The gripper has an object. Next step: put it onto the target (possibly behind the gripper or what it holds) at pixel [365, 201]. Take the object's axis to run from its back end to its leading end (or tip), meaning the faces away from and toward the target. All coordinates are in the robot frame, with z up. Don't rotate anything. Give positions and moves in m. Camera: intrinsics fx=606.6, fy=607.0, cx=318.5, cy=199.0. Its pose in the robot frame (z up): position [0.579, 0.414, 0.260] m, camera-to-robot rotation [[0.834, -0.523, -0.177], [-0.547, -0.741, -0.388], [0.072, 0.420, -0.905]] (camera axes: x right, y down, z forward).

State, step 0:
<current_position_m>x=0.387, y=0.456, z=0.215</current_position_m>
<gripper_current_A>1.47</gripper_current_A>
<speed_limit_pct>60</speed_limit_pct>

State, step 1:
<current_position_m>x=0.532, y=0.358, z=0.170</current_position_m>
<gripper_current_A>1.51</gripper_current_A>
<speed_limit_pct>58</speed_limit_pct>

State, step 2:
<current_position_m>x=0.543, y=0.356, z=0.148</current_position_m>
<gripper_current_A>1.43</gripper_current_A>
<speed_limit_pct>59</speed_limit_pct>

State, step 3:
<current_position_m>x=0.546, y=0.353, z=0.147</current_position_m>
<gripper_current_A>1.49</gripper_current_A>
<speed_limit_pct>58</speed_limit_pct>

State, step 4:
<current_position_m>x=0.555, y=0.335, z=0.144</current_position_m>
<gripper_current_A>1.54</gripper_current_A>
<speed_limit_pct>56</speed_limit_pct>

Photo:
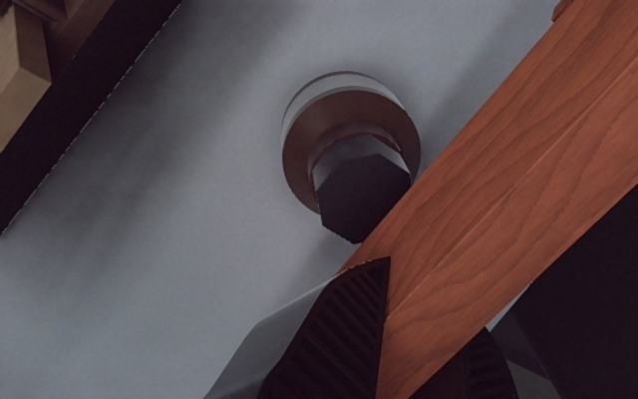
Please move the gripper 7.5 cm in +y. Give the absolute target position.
x=0.555, y=0.410, z=0.144
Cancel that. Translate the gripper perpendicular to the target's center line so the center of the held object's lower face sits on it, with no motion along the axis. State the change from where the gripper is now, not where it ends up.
x=0.002, y=-0.007, z=0.000
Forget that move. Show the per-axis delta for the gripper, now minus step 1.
x=0.023, y=-0.023, z=-0.026
